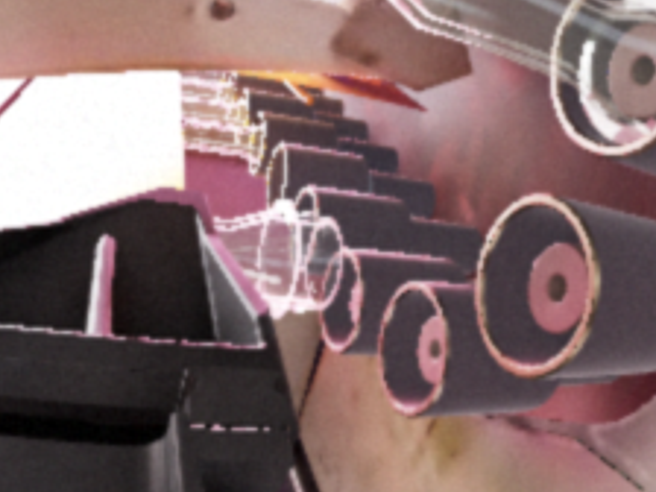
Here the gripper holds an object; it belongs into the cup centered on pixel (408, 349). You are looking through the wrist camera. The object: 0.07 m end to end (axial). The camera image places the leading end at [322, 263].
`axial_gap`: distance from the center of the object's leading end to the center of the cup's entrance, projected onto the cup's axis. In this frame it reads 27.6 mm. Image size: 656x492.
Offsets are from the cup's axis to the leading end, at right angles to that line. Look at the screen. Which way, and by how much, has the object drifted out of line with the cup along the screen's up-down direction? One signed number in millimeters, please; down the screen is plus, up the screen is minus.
-22.0 mm
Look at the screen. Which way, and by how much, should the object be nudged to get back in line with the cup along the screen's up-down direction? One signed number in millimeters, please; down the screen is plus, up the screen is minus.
+22.0 mm
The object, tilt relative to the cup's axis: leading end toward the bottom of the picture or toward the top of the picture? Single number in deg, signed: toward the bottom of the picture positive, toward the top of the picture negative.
+0.4
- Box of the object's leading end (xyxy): [304, 217, 342, 310]
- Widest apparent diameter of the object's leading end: 94 px
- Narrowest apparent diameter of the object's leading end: 37 px
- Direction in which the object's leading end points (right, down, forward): [0.96, 0.10, 0.26]
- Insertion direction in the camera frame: [0.97, 0.09, 0.21]
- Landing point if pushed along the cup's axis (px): [411, 272]
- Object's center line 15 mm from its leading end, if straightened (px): [268, 258]
